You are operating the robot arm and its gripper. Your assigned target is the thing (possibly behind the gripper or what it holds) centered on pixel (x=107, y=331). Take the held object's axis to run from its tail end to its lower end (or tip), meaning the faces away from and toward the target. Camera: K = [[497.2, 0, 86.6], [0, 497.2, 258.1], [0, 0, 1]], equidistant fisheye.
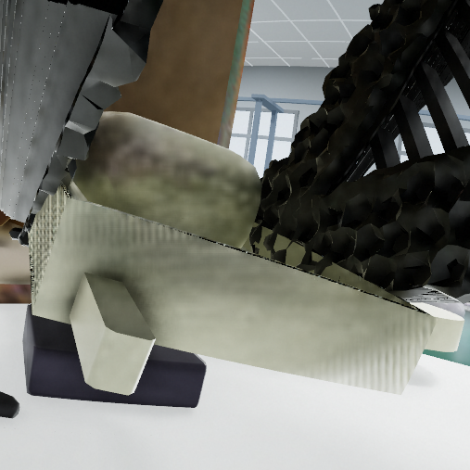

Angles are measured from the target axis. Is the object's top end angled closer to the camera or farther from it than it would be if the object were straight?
It's angled closer to the camera.
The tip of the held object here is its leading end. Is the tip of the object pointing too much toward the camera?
No
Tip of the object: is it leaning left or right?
Left.
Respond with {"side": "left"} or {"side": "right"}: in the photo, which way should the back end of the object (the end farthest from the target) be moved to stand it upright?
{"side": "left"}
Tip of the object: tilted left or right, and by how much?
Left by 9°
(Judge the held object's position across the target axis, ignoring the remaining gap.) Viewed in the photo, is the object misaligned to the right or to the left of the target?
Right
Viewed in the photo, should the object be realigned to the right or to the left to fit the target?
Left
